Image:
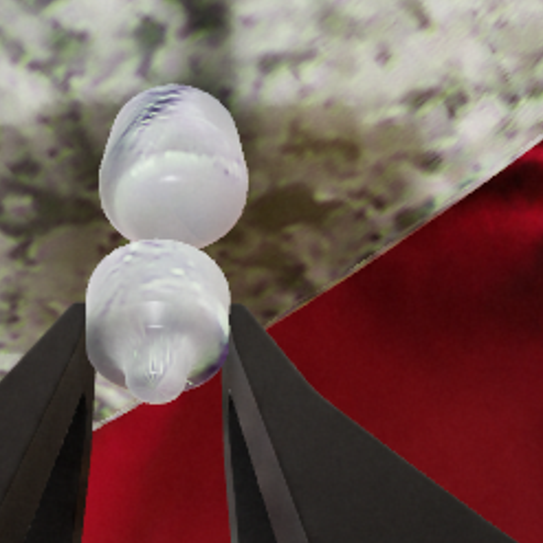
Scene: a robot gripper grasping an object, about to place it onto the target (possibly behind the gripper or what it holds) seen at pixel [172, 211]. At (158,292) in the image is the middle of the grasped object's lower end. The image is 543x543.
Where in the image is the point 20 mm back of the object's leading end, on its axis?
(155,383)

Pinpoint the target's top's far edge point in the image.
(171,249)

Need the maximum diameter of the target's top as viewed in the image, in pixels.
91 px

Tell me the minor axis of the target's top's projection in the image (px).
77 px

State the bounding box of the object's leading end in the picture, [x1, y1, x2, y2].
[88, 236, 228, 342]

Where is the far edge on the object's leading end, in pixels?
(157,342)

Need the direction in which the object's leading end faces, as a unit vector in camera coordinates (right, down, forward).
[0.01, -0.48, 0.88]

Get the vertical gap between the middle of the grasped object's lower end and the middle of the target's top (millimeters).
21.9 mm

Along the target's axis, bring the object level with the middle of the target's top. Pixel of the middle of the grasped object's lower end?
(161,220)

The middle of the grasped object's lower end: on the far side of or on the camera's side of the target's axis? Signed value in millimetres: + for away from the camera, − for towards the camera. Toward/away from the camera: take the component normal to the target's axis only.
1.9

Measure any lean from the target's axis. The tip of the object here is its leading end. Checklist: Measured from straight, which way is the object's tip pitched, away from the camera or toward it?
The tip is pitched 2.1° toward the camera.

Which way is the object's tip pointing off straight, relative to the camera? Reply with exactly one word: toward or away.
toward
